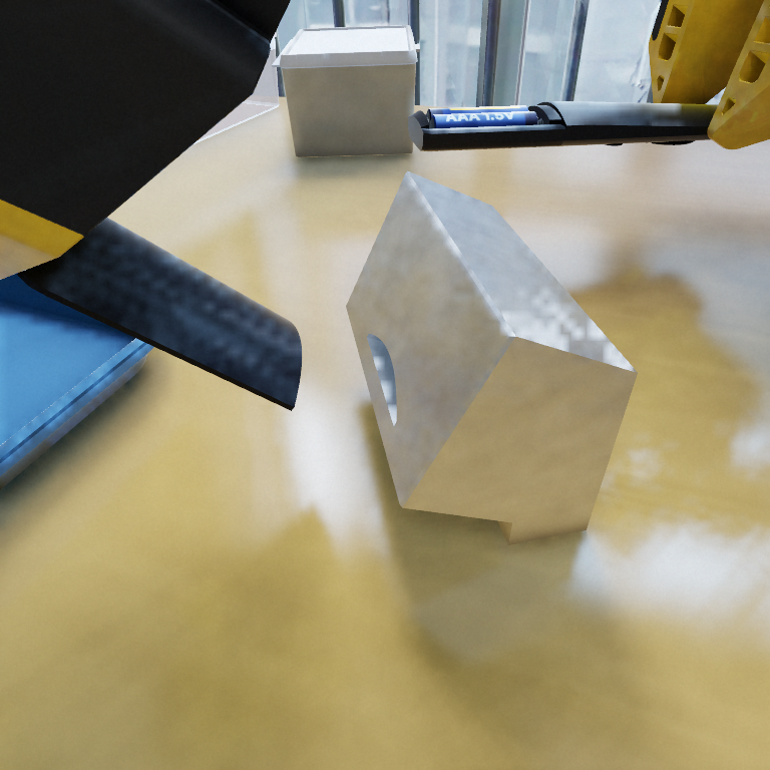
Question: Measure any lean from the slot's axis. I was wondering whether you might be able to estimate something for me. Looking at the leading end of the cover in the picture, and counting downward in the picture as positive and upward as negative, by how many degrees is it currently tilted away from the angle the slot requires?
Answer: +14°
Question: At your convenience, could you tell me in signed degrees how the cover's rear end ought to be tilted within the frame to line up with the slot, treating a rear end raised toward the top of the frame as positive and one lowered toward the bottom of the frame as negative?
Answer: -14°
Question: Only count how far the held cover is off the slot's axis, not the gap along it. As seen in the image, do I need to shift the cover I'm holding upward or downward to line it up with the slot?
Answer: upward
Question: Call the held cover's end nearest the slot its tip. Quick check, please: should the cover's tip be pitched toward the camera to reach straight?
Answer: Yes
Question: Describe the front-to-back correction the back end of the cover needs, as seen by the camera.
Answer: Leaning away from the camera
